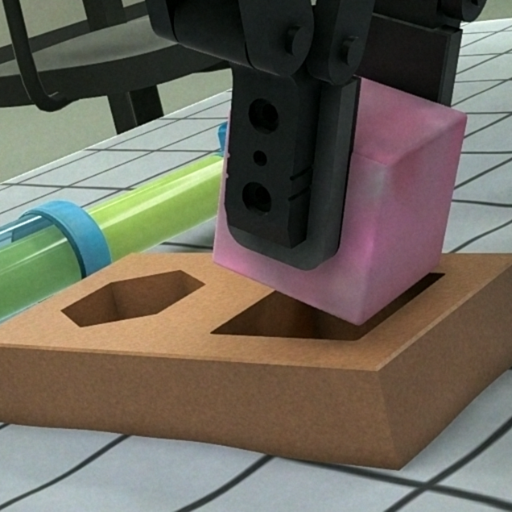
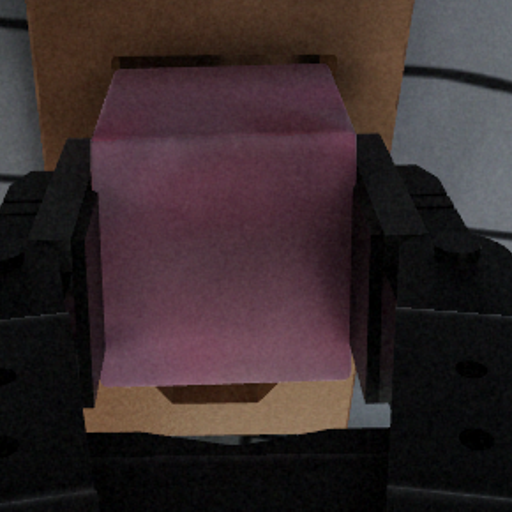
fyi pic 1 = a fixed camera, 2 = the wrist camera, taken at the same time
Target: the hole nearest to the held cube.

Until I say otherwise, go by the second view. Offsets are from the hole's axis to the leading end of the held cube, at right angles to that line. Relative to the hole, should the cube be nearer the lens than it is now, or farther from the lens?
Farther
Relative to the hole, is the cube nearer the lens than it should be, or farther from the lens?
Nearer
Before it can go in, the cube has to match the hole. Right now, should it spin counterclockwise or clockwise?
clockwise
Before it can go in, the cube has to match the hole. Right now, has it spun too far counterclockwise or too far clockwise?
counterclockwise
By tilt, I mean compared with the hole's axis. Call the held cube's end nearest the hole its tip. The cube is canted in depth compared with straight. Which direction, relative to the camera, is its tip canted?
Away from the camera
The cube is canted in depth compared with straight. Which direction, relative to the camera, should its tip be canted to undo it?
Toward the camera
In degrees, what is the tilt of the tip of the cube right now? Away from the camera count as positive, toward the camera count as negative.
+22°
